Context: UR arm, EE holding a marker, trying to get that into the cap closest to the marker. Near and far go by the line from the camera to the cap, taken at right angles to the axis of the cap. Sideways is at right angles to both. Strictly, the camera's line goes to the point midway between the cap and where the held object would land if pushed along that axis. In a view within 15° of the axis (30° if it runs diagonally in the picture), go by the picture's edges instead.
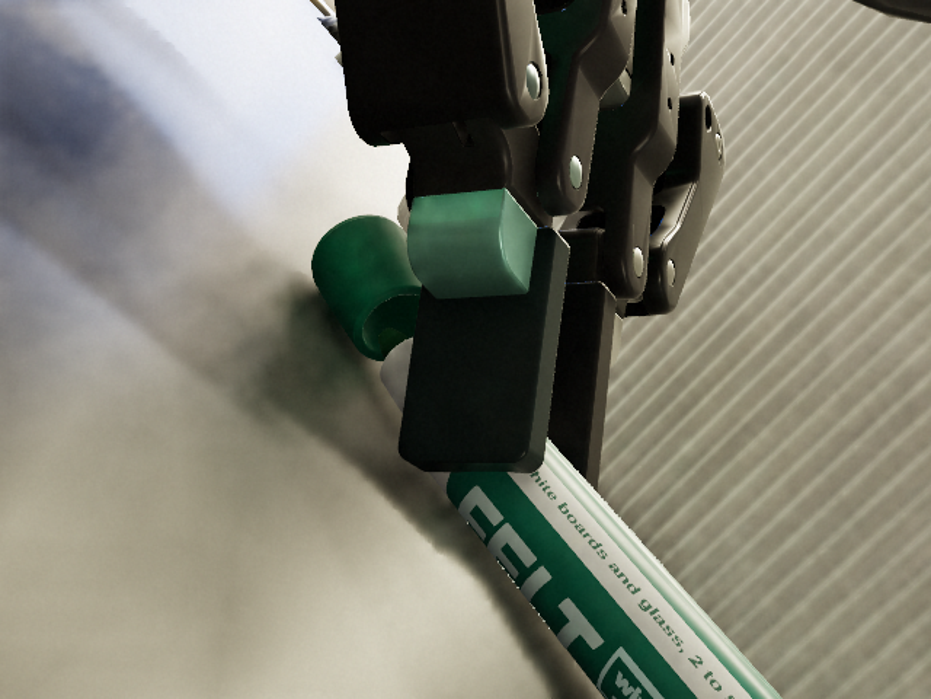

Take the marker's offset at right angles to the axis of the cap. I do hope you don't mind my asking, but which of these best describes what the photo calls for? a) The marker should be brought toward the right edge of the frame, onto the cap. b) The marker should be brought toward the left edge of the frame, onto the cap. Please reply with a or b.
a
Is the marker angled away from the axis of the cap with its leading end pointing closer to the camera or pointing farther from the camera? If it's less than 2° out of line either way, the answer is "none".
Closer
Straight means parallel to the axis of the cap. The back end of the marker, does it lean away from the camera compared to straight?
Yes
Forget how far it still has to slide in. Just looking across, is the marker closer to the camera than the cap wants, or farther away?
closer
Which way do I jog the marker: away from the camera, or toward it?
away
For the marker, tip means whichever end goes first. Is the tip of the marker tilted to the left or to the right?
The tip is tilted to the left.
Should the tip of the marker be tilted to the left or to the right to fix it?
The tip should be tilted to the right.
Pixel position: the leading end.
(385, 334)
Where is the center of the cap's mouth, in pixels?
(399, 325)
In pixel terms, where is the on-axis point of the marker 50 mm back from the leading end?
(560, 543)
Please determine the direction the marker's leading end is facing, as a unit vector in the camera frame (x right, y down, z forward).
[-0.55, -0.62, 0.55]
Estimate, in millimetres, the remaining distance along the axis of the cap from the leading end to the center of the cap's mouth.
3.5 mm
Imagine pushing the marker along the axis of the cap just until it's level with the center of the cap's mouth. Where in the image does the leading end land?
(378, 323)
